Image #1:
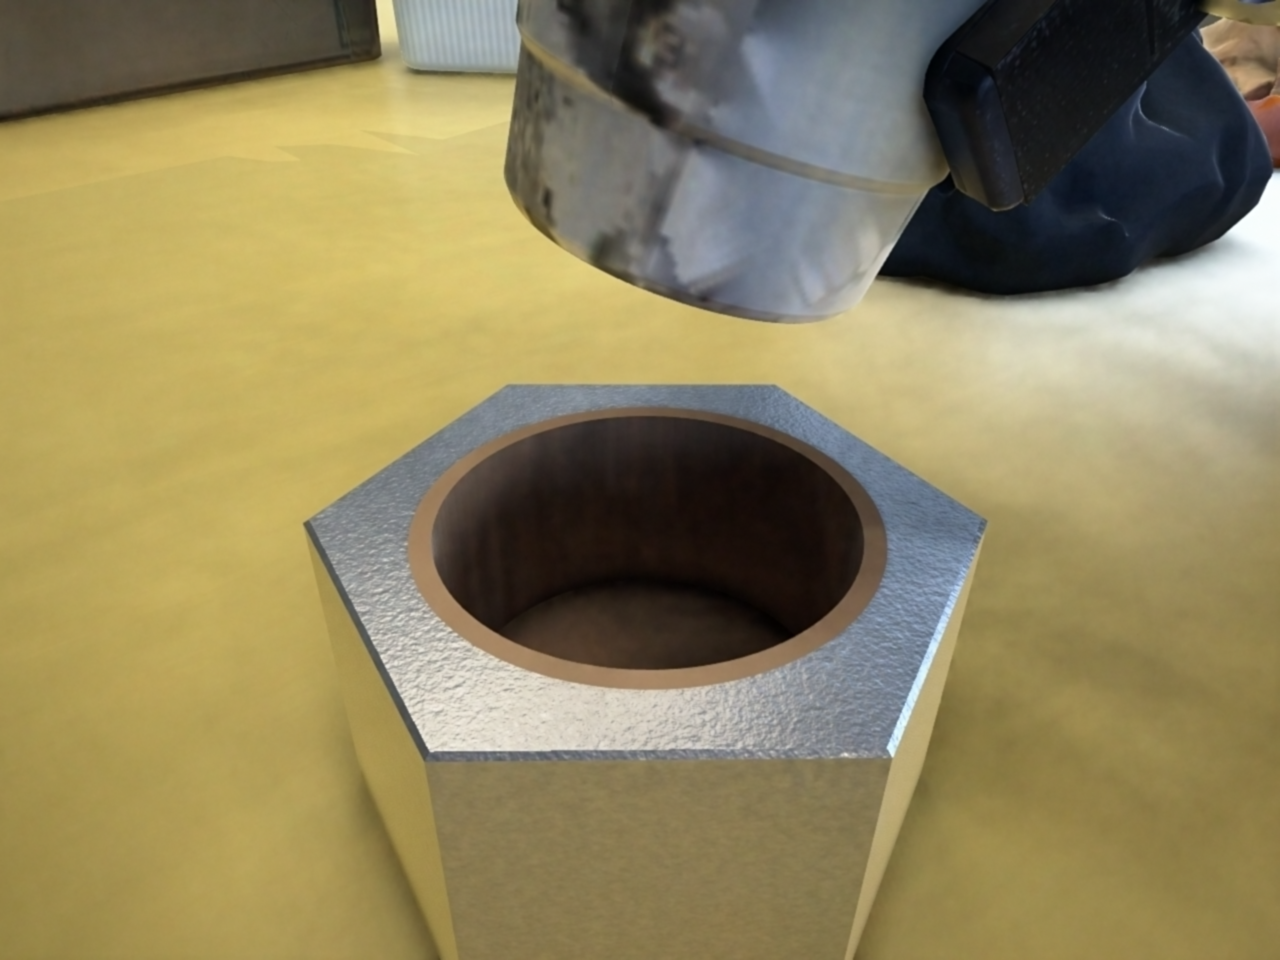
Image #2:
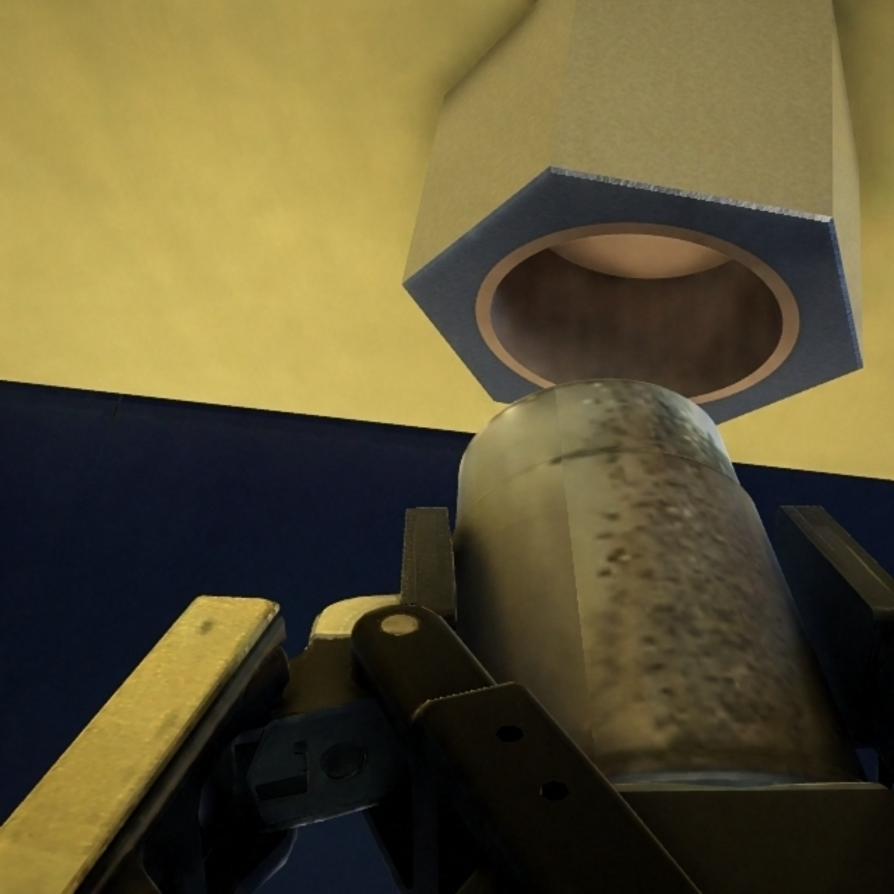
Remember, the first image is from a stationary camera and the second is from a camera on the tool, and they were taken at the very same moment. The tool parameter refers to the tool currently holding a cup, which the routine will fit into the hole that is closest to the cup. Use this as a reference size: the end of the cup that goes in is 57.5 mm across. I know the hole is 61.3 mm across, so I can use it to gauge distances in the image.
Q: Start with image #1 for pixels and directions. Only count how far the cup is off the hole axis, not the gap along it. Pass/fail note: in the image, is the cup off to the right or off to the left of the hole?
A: Off to the right
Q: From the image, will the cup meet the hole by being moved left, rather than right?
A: Yes
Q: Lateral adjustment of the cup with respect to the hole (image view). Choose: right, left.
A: Left
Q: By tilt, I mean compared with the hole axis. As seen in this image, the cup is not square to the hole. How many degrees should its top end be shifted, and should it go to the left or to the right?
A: 17 degrees, to the left
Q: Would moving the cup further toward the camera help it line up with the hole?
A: Yes
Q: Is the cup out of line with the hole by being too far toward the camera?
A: No
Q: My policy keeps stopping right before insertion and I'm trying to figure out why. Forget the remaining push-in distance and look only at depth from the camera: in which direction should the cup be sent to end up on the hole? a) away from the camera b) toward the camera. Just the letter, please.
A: b
